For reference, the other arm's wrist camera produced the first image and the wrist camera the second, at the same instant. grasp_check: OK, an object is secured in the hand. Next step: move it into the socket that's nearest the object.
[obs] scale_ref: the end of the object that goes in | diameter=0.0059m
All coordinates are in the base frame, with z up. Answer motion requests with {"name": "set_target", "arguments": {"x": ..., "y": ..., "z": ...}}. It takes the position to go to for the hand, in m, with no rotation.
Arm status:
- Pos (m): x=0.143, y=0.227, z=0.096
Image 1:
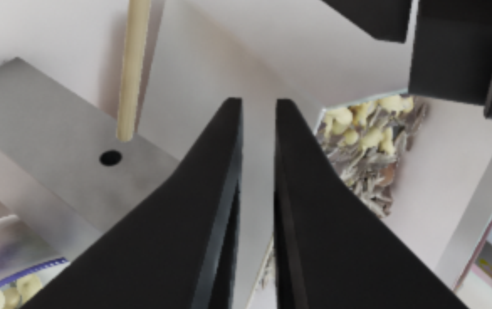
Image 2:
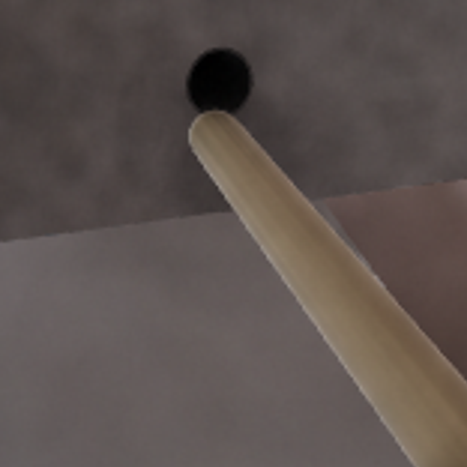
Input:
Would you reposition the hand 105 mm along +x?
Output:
{"name": "set_target", "arguments": {"x": 0.248, "y": 0.227, "z": 0.096}}
